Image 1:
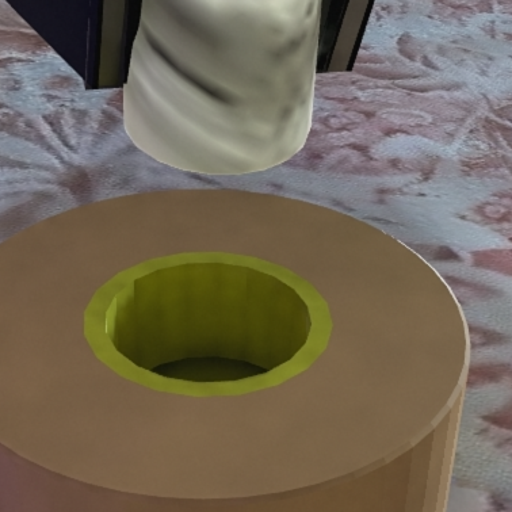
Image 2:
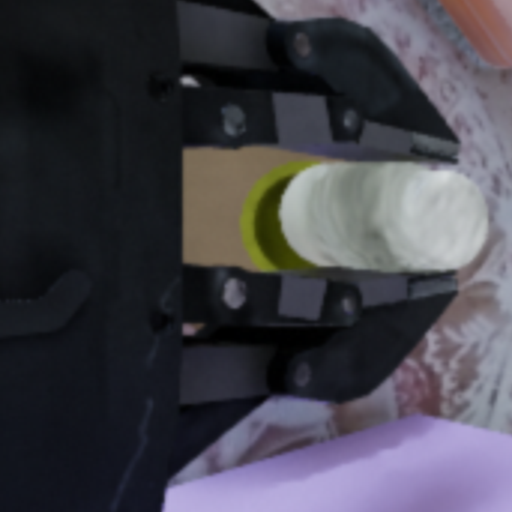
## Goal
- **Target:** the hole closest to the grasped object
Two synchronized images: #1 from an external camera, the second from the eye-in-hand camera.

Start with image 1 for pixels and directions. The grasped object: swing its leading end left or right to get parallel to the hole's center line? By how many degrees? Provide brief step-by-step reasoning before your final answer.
Leading end at (217, 131)
10 mm back along its center line: (219, 66)
If it were straight, that would be at (217, 65)
The difference has a component of 1.6 px right
At about 7.44 px/mm, that's 1.6 / 7.44 = 0.2 mm
Its rear end leans asin(0.2 / 10) = 1° that way, so its leading end points left
=> 1° right
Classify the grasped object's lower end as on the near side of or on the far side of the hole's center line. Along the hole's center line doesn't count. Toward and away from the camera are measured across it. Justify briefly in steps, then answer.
Image 1: leading end at (217, 131), hole at (209, 318)
Image 2: leading end at (330, 215), hole at (311, 225)
Let g be the gap along the axis, d the offset away from image 1's camera, and s the offset to the right in image 1
s ≈ 0.9 mm
In image 1 it looks 26.1 mm out along the axis: 0.81 g + 0.58 d = 26.1
In image 2 it looks 3.9 mm out along the axis: 0.49 g - 0.86 d + 0.17 s = 3.9
Solving: g = 25.1 mm, d = 9.9 mm
=> Far side
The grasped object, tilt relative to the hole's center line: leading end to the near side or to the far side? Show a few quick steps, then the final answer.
If it were straight, the grasped object would be seen about 63° from end-on
It's seen about 61° from end-on
Its rear end leans 63 - 61 = 2° to the near side, so its leading end points to the far side
=> Far side
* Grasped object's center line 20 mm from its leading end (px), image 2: (382, 217)
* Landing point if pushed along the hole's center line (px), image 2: (276, 211)
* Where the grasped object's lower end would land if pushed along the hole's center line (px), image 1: (215, 280)
